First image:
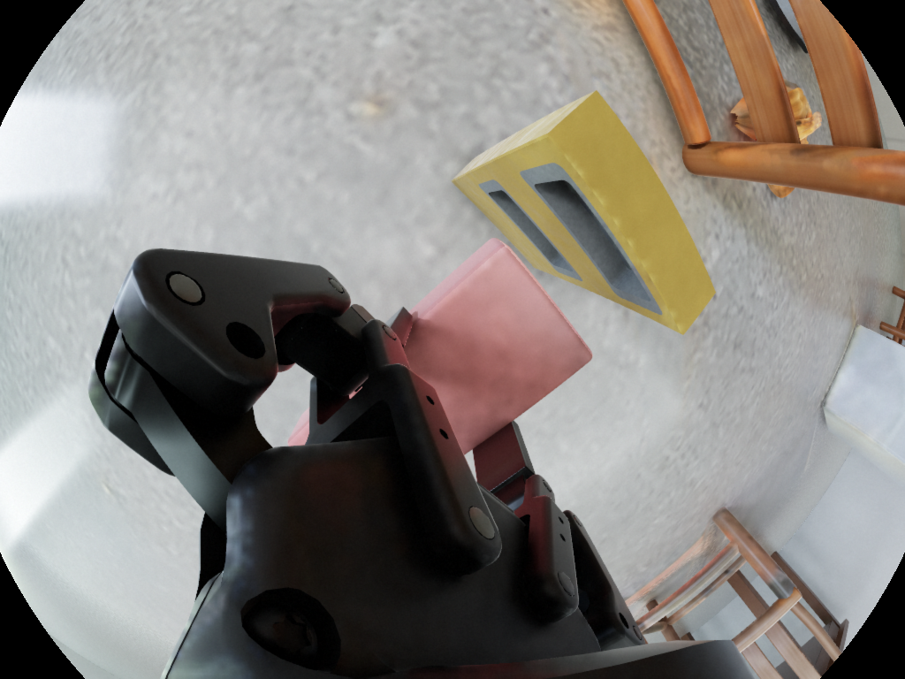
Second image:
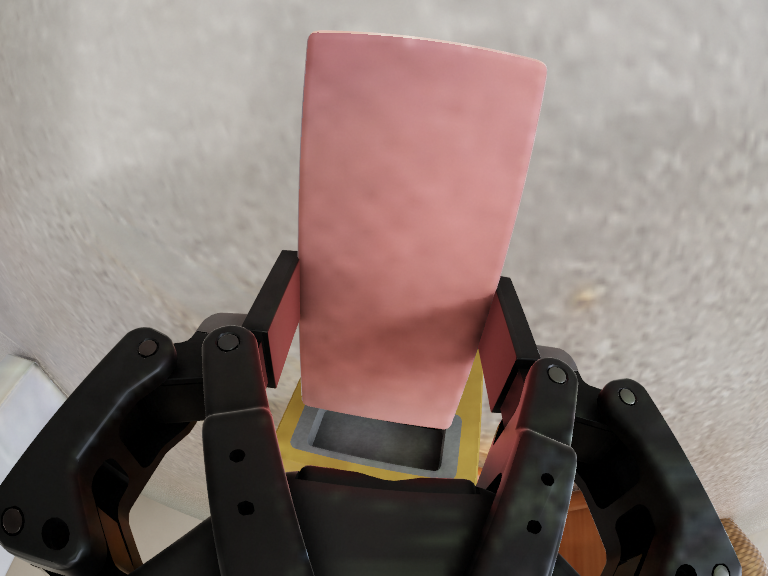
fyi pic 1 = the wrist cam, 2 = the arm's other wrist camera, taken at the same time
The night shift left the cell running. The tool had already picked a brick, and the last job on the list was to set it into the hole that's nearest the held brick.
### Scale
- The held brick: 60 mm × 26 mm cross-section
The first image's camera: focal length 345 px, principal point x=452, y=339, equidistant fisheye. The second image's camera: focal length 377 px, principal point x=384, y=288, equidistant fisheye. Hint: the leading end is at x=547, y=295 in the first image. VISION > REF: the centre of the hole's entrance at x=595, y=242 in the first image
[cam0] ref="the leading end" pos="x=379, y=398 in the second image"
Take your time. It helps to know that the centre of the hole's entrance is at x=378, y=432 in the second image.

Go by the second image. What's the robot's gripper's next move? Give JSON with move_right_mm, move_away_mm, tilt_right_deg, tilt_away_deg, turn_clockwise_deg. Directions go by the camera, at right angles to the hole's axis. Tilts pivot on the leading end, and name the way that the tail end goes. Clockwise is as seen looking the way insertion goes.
{"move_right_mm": 0.1, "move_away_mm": 0.7, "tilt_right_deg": -4, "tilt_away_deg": -7, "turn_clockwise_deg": 4}
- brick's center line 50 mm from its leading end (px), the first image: x=453, y=372
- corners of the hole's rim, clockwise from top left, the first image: x=532, y=184, x=566, y=179, x=653, y=303, x=613, y=287
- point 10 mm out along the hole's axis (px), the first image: x=580, y=258
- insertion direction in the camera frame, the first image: [0.69, -0.72, -0.14]
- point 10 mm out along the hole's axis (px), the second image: x=378, y=422
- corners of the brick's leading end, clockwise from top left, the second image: x=317, y=365, x=448, y=387, x=448, y=432, x=301, y=406
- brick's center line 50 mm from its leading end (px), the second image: x=393, y=297
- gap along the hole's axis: 31 mm
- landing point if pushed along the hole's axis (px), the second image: x=377, y=434
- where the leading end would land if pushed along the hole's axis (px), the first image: x=596, y=242
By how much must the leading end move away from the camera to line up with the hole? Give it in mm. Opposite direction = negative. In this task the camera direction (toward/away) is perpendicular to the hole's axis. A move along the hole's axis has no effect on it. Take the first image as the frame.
1
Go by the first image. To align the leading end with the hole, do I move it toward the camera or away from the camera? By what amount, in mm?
away, 1 mm
